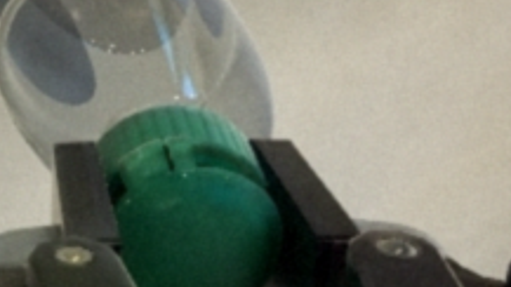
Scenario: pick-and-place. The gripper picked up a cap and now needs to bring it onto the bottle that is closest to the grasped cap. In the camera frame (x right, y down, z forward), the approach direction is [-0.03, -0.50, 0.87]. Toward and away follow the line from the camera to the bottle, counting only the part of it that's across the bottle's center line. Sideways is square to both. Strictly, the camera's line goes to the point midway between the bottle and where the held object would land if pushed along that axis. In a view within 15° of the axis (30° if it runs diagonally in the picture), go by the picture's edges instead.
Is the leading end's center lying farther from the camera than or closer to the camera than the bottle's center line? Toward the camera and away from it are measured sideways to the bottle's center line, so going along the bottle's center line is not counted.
closer
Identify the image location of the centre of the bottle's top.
(157, 155)
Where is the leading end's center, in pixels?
(167, 182)
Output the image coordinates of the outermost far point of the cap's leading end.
(190, 248)
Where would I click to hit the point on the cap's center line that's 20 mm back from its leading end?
(190, 250)
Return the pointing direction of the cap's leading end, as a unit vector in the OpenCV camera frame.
[-0.04, -0.51, 0.86]
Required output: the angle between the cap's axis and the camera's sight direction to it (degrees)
33°
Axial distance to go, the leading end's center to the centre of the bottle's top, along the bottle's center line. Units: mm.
18.2 mm
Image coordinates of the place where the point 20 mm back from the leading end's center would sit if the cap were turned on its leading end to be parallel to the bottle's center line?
(190, 248)
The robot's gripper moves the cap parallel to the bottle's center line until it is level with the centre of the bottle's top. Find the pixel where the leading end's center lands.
(150, 132)
